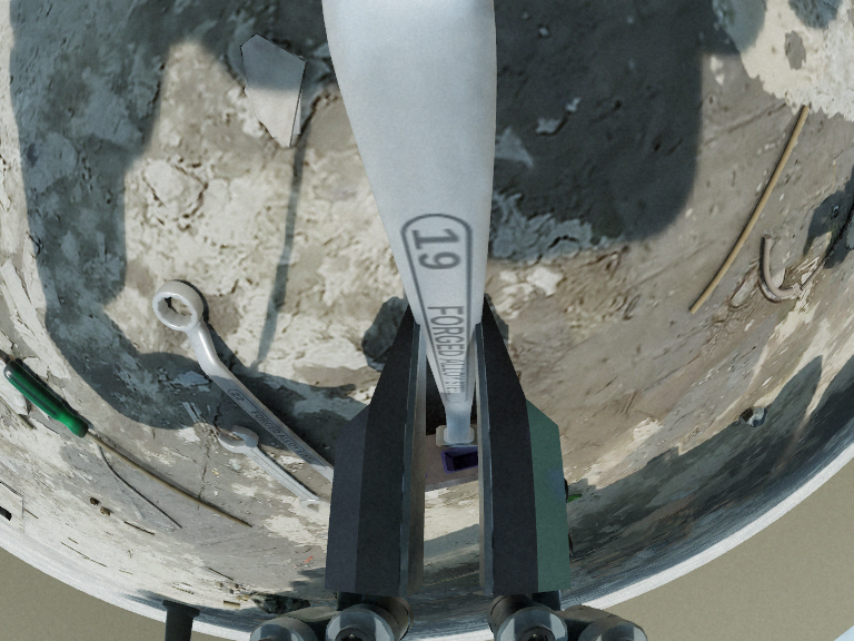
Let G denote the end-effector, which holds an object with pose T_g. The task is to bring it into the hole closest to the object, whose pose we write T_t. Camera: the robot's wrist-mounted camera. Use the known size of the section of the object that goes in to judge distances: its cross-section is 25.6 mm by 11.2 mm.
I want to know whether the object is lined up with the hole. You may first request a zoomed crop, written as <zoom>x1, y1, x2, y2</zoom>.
<zoom>390, 390, 510, 510</zoom>
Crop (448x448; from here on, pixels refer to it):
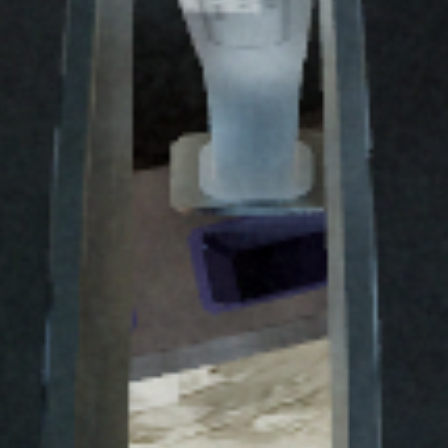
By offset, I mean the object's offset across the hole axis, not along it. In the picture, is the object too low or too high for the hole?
It's too high in the picture.
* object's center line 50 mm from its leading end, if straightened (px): (192, 114)
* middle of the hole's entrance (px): (285, 250)
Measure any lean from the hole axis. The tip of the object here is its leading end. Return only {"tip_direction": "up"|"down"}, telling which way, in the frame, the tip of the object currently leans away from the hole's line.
{"tip_direction": "up"}
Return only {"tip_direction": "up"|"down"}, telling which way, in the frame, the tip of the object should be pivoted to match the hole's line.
{"tip_direction": "down"}
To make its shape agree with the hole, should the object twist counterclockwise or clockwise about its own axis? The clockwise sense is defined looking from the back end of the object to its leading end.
counterclockwise
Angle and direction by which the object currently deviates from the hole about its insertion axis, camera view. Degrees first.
13° clockwise
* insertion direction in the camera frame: [0.24, 0.46, 0.86]
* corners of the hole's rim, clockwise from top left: (198, 232), (355, 192), (374, 268), (214, 308)
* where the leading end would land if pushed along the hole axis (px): (277, 202)
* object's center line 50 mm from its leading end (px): (253, 148)
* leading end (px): (257, 181)
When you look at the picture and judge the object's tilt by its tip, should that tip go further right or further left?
The tip should go further right.
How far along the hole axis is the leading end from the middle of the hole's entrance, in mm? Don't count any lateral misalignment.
Unclear from nearly end-on: roughly 15 to 41 mm. A look from the side would help.
